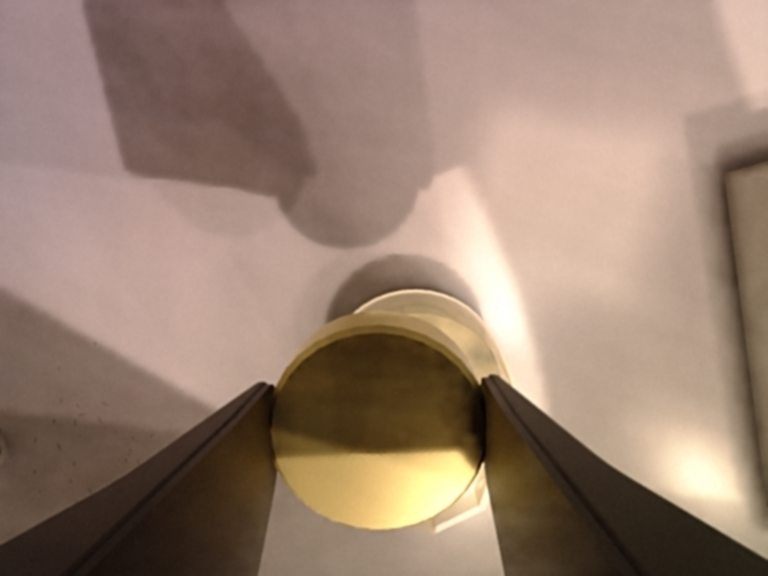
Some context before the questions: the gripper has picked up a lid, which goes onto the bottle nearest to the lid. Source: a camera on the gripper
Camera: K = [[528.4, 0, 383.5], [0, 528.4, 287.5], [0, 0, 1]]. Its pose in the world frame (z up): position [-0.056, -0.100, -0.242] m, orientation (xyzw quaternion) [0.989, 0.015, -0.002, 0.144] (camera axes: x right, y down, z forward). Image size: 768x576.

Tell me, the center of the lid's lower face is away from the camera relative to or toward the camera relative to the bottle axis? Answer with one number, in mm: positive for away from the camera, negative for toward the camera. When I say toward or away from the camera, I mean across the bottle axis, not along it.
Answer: -16.2

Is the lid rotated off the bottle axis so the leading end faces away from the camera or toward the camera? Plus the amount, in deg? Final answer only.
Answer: away, 4.3°

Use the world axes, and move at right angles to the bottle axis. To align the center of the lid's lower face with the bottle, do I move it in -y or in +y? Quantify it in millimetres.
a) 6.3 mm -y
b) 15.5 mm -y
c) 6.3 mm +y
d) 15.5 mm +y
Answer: b

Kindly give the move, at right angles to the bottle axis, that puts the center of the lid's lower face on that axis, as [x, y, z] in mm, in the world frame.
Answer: [9.3, -15.5, 0.0]

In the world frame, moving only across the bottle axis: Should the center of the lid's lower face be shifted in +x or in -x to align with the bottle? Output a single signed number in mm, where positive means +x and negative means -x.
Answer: 9.3

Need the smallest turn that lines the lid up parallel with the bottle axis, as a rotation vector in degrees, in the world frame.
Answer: [4, 1, 0]

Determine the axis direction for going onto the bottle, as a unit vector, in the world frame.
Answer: [0.00, 0.00, -1.00]
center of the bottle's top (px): (424, 468)
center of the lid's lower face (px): (379, 408)
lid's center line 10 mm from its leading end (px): (377, 435)
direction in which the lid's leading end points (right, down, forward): [0.02, -0.21, 0.98]
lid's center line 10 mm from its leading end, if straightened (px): (378, 439)
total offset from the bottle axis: 18.1 mm
